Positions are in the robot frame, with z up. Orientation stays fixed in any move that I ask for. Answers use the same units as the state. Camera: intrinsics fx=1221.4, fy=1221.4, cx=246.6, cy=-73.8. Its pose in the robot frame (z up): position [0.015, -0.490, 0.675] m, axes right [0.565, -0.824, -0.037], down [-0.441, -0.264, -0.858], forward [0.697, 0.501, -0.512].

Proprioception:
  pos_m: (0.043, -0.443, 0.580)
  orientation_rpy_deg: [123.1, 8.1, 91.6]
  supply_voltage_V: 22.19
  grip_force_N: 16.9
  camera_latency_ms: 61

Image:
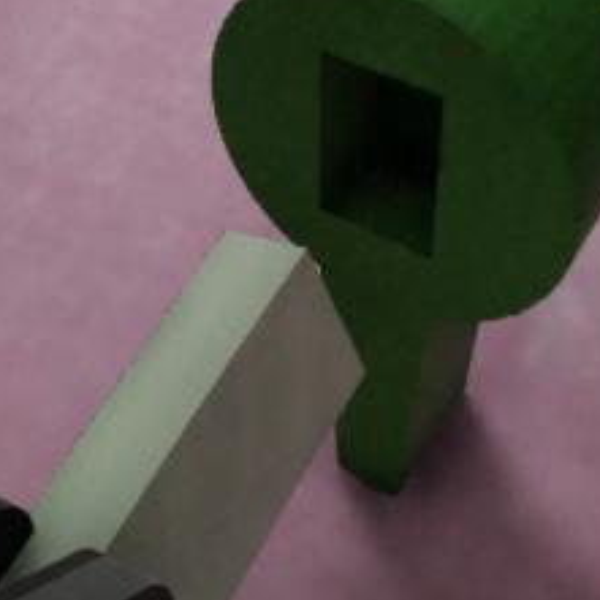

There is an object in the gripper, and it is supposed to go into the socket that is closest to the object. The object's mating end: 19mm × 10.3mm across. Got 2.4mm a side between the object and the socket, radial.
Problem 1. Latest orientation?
[123.1, 8.1, 91.6]

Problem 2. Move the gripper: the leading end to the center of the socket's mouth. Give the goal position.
(0.064, -0.440, 0.582)

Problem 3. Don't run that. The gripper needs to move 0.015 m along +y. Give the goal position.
(0.043, -0.428, 0.580)
